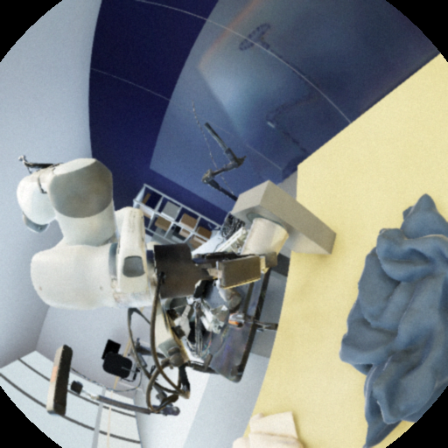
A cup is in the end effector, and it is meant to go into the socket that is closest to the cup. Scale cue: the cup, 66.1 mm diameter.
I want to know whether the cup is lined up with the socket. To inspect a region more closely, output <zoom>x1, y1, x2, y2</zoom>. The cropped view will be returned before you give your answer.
<zoom>220, 180, 320, 280</zoom>
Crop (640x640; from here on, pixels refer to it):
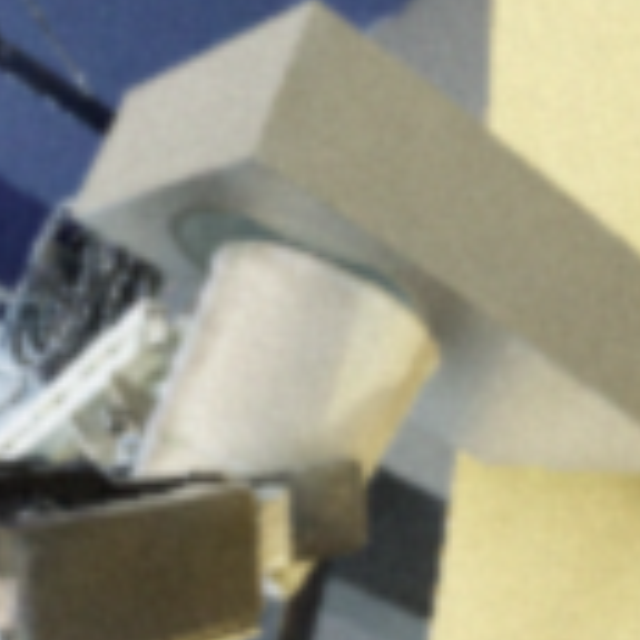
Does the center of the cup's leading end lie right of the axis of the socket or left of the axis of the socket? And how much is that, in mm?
right, 10.0 mm
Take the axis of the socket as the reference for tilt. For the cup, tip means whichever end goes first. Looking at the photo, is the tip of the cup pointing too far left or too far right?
It's pointing too far right.
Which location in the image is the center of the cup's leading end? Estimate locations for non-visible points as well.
(325, 311)
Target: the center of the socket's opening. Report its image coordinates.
(298, 277)
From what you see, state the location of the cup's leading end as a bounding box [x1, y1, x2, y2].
[214, 239, 439, 376]
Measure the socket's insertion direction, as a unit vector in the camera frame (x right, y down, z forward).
[0.41, -0.88, 0.24]
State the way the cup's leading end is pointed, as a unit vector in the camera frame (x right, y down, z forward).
[0.49, -0.83, 0.27]
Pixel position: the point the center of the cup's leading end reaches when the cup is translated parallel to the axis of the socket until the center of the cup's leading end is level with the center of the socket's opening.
(333, 292)
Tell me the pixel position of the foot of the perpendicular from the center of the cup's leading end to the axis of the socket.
(290, 297)
